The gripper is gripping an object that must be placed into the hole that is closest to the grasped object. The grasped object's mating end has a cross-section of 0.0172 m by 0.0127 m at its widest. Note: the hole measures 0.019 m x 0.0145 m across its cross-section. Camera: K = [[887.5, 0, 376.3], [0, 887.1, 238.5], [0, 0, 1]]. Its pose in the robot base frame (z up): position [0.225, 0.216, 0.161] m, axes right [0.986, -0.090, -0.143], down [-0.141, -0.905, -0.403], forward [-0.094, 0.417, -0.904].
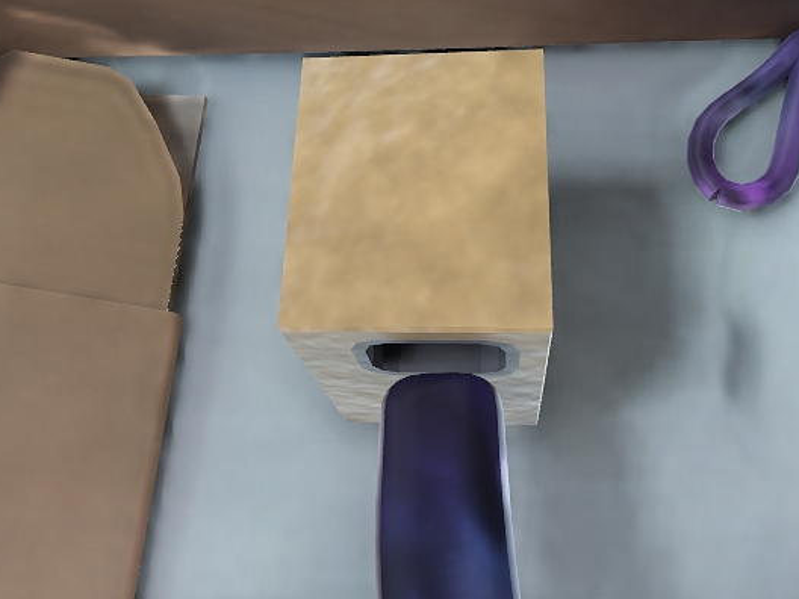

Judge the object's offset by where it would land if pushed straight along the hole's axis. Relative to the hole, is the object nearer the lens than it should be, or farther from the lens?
Farther

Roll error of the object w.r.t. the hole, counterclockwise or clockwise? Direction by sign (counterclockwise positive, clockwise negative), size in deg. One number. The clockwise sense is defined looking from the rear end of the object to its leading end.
-1

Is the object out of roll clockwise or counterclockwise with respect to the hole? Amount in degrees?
1 degree clockwise

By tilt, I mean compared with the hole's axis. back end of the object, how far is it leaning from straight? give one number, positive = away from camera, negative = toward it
-7°

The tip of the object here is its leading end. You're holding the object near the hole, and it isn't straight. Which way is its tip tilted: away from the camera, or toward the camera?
away

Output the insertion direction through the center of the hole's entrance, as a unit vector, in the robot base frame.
[0.14, 0.99, 0.00]

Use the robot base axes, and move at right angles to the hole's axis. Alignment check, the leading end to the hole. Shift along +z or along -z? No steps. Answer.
+z

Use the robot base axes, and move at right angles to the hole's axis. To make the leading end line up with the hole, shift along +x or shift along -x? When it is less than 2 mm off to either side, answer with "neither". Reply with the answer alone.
neither

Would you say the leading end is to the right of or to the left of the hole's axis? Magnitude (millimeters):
0.6 mm right

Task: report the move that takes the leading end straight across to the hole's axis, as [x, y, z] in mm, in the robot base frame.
[-0.3, 0.0, 3.3]

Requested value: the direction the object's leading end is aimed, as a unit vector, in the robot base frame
[0.07, 0.99, -0.12]

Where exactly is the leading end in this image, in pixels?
(440, 381)

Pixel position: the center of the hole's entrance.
(436, 358)

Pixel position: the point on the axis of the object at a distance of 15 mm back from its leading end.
(444, 488)

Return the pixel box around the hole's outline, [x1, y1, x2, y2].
[365, 343, 506, 373]

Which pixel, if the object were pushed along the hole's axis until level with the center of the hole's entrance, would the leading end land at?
(440, 365)
